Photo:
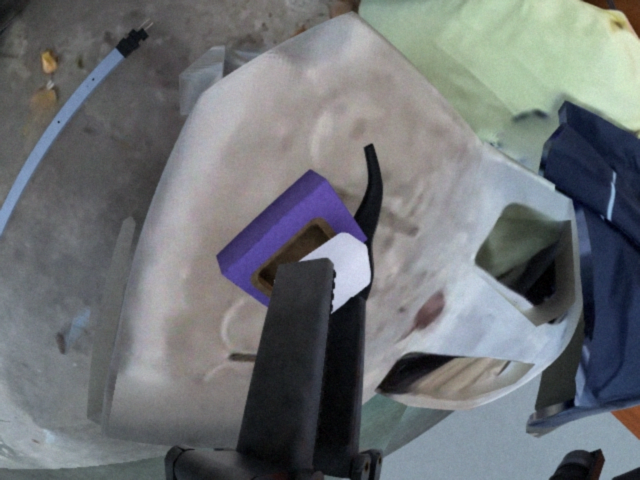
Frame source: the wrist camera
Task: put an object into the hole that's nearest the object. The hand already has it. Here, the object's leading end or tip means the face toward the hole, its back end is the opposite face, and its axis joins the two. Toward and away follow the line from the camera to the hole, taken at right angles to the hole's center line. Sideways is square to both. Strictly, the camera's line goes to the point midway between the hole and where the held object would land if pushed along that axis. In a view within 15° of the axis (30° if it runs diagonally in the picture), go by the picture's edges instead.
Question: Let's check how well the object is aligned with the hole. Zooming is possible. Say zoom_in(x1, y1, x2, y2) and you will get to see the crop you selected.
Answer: zoom_in(220, 160, 410, 350)
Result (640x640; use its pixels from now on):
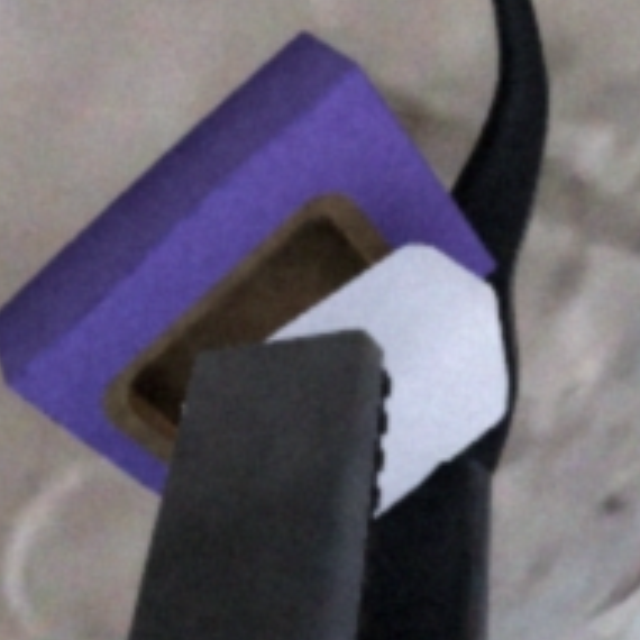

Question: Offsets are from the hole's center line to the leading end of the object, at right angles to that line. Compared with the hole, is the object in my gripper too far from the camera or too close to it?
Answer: It's too close to the camera.

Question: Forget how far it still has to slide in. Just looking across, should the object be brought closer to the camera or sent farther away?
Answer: farther away

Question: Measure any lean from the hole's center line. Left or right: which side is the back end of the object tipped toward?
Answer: Right

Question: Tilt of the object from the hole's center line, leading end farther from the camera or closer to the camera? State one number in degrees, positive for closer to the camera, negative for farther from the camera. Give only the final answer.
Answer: 7

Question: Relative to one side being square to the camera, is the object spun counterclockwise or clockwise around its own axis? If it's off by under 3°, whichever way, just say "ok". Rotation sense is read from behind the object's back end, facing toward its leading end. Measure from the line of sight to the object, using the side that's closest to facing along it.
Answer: Clockwise

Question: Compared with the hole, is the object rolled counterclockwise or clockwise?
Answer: Clockwise

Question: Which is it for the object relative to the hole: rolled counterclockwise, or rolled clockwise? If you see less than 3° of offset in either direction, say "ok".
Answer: Clockwise

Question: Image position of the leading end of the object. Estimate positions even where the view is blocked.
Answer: (320, 375)

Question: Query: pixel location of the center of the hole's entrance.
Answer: (269, 351)

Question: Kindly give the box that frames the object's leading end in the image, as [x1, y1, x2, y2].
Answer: [165, 227, 446, 513]

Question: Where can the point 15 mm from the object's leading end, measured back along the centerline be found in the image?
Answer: (391, 440)

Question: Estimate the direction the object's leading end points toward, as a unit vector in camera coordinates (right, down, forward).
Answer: [-0.58, -0.45, 0.68]

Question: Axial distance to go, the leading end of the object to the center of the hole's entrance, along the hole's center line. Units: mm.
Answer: 19 mm

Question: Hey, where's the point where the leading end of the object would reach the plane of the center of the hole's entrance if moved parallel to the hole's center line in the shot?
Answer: (265, 306)

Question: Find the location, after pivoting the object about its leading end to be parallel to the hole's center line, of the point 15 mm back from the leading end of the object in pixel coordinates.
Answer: (375, 442)

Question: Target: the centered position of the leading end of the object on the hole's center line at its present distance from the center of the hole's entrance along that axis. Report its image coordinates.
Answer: (323, 422)
